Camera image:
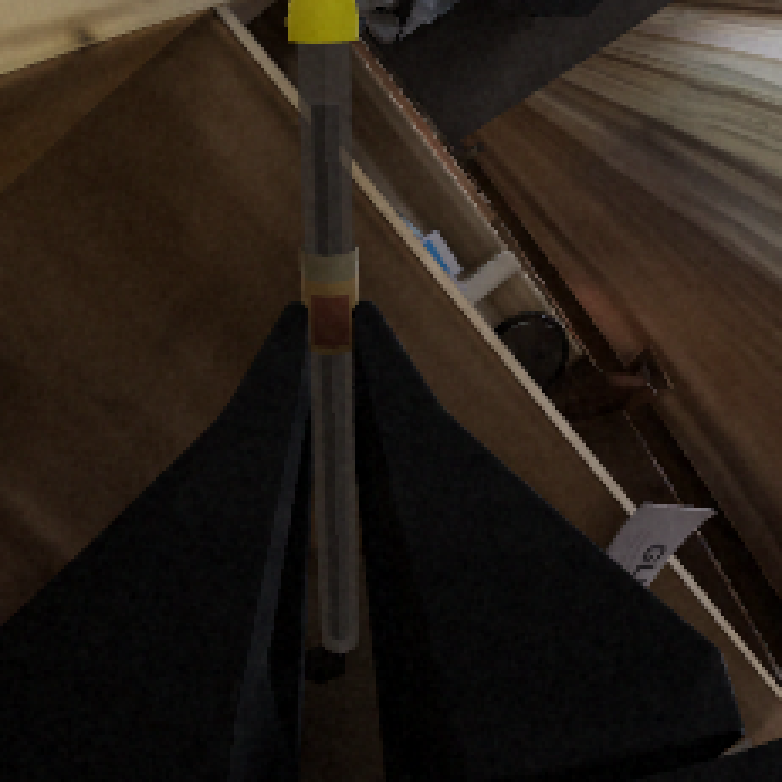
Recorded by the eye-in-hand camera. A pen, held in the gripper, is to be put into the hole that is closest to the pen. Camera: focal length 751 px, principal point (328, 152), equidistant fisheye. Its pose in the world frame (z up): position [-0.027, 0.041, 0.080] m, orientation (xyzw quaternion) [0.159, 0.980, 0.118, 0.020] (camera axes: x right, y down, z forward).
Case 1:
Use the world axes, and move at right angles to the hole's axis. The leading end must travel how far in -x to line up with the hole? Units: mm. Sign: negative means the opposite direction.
-3.6
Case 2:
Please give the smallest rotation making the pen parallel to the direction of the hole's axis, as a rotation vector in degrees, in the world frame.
[0, 0, 1]
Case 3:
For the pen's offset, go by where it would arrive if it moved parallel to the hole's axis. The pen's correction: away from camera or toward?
Toward the camera.
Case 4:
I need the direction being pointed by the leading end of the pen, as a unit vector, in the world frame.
[0.29, 0.96, 0.00]
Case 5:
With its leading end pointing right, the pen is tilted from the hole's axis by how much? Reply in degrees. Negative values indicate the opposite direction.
-1
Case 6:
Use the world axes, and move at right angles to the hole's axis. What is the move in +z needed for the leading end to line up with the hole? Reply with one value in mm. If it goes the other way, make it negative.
4.7
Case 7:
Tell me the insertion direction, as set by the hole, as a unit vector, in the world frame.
[0.28, 0.96, 0.00]
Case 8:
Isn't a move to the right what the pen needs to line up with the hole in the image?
No
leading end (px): (339, 642)
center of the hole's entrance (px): (320, 664)
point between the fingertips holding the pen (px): (331, 331)
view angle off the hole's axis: 37 deg
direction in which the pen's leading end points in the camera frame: [0.03, 0.97, 0.24]
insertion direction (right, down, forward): [0.04, 0.97, 0.24]
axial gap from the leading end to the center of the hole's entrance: 1.2 mm
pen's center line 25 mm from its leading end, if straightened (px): (335, 556)
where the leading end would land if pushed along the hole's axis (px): (340, 646)
